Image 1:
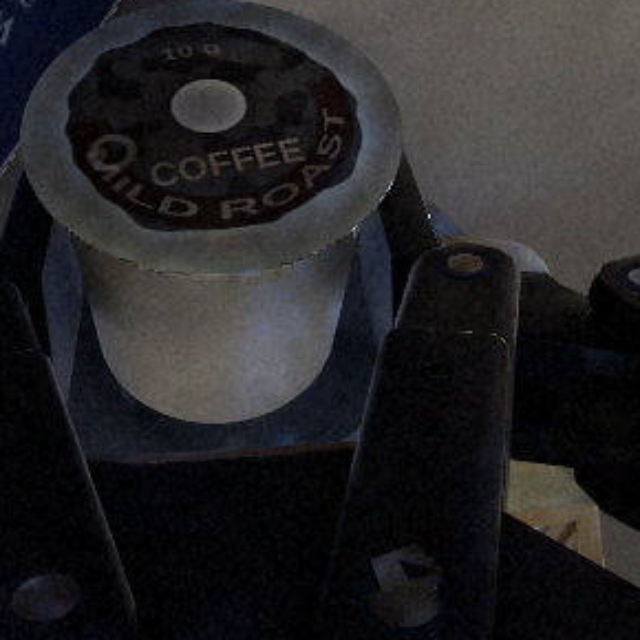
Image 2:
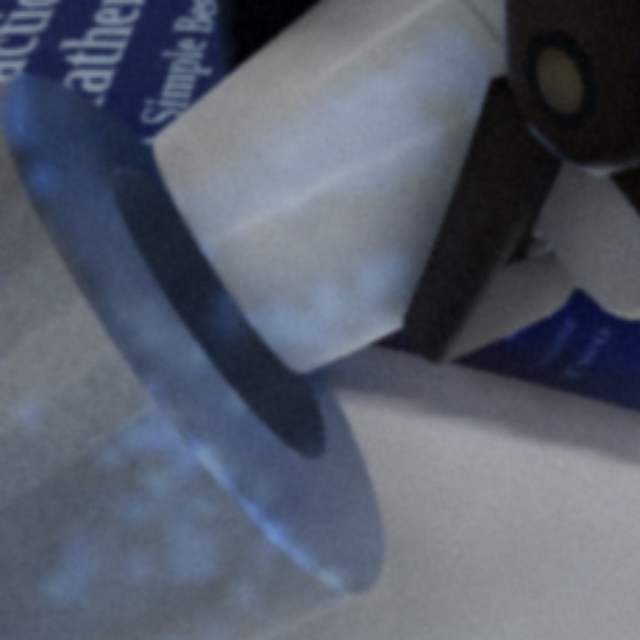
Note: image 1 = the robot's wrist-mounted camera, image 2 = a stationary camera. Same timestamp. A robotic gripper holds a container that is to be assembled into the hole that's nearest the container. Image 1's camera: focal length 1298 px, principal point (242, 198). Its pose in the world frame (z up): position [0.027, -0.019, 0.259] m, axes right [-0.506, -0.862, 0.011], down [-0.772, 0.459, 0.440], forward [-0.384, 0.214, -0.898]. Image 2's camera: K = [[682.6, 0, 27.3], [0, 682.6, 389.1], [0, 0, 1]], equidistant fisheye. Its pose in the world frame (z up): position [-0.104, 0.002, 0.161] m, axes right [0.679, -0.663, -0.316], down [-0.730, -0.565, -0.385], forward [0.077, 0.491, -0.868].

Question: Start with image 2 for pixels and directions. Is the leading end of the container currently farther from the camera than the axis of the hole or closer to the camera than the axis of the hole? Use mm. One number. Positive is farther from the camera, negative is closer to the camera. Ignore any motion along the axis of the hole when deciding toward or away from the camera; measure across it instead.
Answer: +3
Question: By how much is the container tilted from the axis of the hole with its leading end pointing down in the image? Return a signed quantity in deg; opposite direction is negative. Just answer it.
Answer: -4
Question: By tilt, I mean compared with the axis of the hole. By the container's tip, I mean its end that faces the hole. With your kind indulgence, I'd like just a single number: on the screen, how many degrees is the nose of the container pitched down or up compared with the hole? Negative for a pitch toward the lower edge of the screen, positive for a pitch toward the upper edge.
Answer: +4°
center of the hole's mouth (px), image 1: (255, 333)
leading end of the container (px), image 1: (216, 324)
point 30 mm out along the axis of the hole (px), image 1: (245, 218)
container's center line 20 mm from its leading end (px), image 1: (214, 244)
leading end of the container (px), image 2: (232, 253)
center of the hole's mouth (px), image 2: (230, 305)
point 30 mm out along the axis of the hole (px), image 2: (412, 171)
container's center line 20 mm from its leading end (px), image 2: (356, 174)
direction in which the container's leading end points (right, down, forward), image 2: [-0.73, 0.47, 0.50]
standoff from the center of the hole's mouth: 4 mm
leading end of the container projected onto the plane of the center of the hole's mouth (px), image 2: (209, 270)
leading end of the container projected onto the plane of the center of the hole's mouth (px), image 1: (218, 338)
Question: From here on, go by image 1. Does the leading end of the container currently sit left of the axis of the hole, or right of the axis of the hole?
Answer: left
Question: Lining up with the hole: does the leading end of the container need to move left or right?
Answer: right
